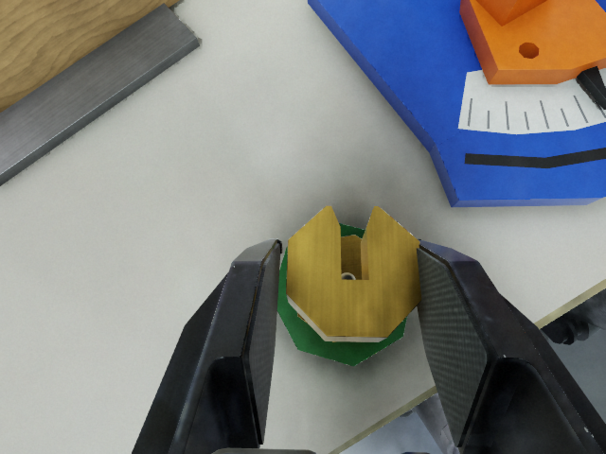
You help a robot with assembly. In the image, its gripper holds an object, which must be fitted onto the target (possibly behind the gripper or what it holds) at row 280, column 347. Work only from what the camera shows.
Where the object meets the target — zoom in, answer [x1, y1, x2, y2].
[260, 190, 450, 380]
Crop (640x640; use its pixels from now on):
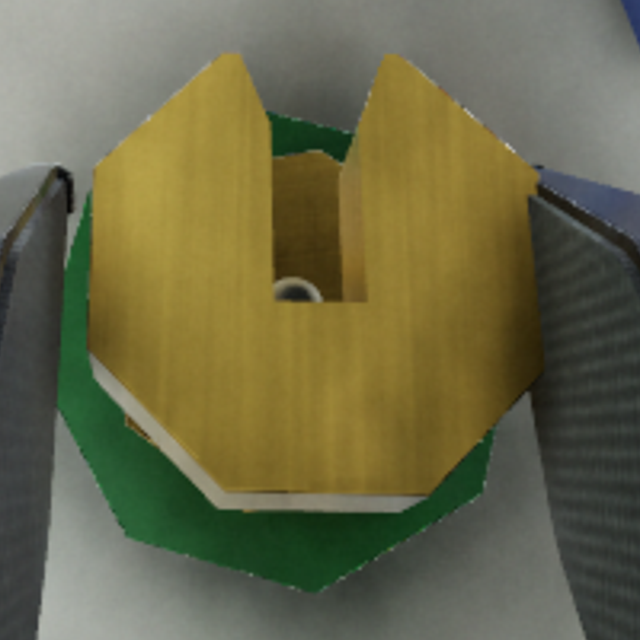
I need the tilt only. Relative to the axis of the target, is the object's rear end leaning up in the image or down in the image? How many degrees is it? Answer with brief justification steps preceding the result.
Lower end at [302, 298]
10 mm back along its center line: [314, 267]
If it were straight, that would be at [310, 283]
The difference has a component of 15.5 px up in the image
At about 12.33 px/mm, that's 15.5 / 12.33 = 1.3 mm
Its rear end leans asin(1.3 / 10) = 7° that way, so its lower end points down in the image
So: up, 7°
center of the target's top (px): [295, 303]
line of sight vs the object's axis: 16°
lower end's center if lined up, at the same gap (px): [297, 298]
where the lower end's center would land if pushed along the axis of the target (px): [299, 303]
